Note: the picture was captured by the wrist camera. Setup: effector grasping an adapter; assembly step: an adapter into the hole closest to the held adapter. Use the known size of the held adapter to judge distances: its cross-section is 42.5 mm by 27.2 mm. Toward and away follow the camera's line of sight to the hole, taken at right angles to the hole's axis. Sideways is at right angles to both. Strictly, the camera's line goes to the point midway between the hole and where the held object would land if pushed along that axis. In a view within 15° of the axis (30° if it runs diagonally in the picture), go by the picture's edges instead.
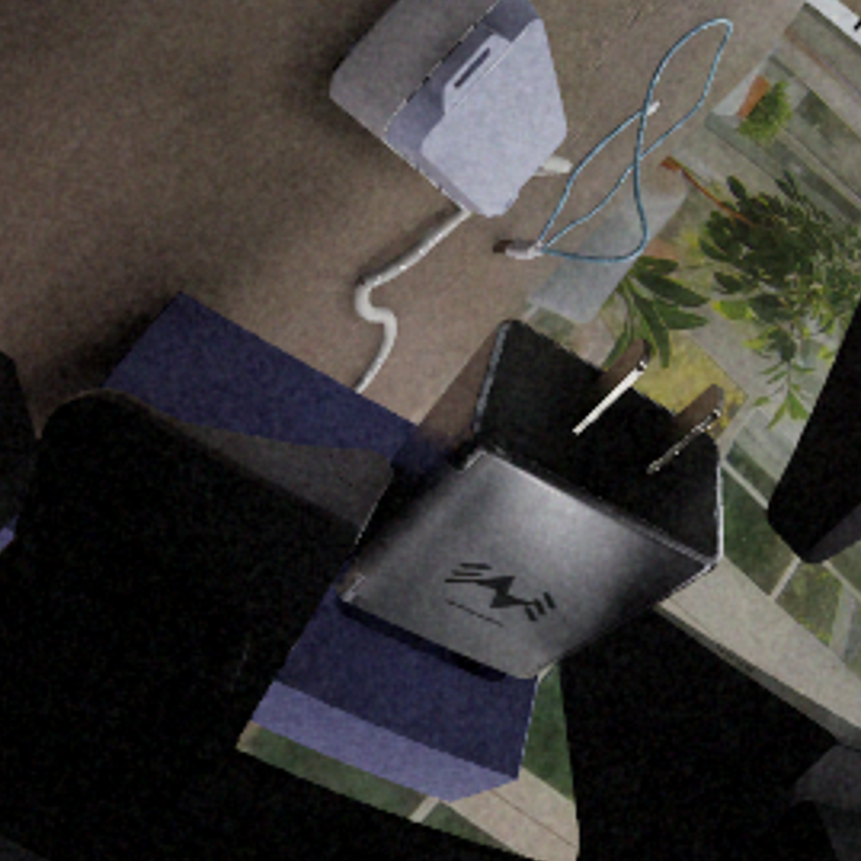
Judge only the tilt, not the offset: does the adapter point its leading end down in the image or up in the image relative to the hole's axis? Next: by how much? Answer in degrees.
up, 0.8 degrees
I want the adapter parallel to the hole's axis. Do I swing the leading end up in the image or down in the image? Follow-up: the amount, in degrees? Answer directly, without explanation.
down, 0.8 degrees
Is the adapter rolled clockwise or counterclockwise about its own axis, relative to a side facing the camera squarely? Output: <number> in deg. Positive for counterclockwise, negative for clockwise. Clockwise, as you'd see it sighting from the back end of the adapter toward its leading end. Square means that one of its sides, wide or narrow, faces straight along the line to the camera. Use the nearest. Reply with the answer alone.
+28.5
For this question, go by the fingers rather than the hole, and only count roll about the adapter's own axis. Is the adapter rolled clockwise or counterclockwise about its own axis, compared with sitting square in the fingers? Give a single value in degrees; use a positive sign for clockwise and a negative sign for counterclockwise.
-1.0
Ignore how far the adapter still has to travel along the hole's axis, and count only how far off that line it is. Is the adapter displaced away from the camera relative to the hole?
No
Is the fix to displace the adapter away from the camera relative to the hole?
Yes
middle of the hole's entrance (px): [434, 598]
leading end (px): [449, 583]
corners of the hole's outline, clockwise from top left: [369, 510], [525, 587], [503, 687], [329, 608]
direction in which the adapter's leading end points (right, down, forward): [-0.49, 0.60, 0.63]
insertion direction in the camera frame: [-0.48, 0.61, 0.63]
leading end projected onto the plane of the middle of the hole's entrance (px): [394, 631]
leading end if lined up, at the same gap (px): [492, 547]
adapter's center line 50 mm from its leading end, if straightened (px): [602, 441]
